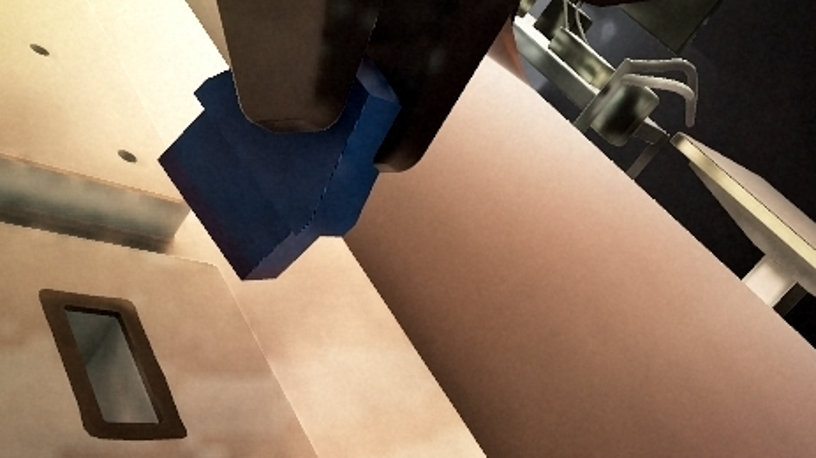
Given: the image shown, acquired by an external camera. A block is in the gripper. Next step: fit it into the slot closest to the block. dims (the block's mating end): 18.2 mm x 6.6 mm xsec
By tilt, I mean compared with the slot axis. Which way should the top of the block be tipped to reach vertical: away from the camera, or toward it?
away
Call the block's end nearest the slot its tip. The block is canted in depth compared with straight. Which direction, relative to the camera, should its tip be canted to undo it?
Toward the camera
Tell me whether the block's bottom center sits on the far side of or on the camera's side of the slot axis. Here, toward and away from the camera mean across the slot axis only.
Far side
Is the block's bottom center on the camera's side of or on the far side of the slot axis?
Far side
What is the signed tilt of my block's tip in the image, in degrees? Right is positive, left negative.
-9.0°
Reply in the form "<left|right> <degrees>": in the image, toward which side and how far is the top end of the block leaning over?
right 9.0
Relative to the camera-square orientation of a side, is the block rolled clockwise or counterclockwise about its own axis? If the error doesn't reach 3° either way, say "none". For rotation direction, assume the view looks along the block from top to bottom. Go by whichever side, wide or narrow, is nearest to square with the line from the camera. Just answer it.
Clockwise
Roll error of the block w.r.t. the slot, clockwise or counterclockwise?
Counterclockwise
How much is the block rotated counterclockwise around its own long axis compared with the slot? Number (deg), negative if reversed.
20.1
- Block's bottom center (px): (217, 220)
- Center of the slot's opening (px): (112, 362)
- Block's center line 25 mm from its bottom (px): (361, 74)
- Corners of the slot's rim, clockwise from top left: (61, 303), (120, 311), (166, 423), (104, 422)
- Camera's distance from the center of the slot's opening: 11.3 cm
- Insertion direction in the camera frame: [-0.62, 0.74, 0.28]
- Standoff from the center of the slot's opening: 21.7 mm
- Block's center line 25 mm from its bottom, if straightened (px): (333, 49)
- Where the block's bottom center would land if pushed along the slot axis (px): (129, 349)
